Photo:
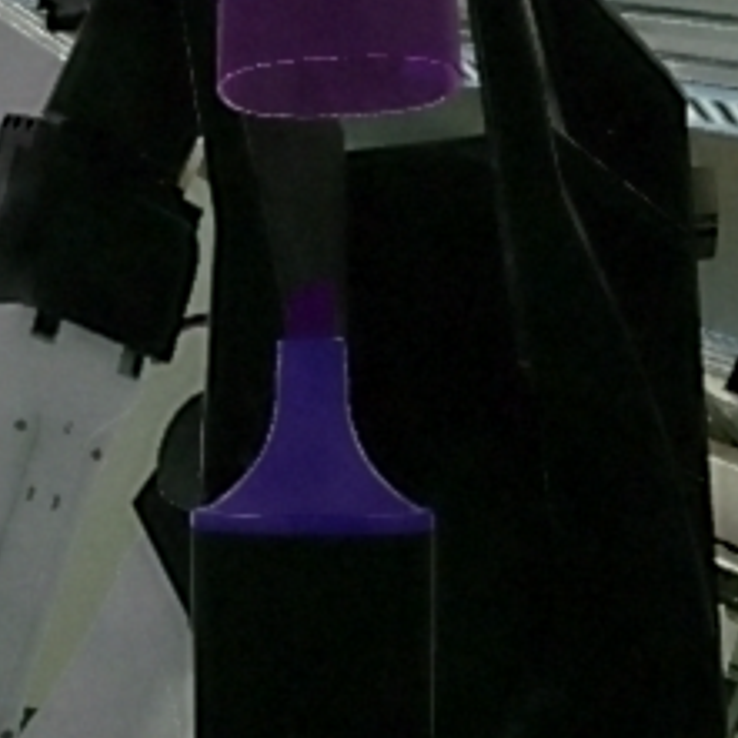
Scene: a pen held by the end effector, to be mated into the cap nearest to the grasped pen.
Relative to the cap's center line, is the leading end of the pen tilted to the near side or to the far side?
near side
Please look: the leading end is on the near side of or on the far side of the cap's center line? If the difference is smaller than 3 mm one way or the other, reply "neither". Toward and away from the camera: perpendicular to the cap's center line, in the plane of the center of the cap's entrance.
far side
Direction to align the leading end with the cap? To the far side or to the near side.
near side
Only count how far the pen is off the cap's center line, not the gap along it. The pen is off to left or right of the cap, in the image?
Left
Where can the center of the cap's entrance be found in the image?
(339, 88)
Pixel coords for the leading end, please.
(312, 280)
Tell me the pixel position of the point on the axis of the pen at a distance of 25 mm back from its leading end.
(313, 502)
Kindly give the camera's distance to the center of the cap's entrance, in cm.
14.4 cm
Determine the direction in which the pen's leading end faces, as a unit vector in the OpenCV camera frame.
[0.00, -1.00, -0.01]
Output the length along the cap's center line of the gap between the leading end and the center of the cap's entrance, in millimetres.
20
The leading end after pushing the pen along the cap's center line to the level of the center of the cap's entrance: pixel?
(310, 113)
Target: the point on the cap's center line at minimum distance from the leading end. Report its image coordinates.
(343, 263)
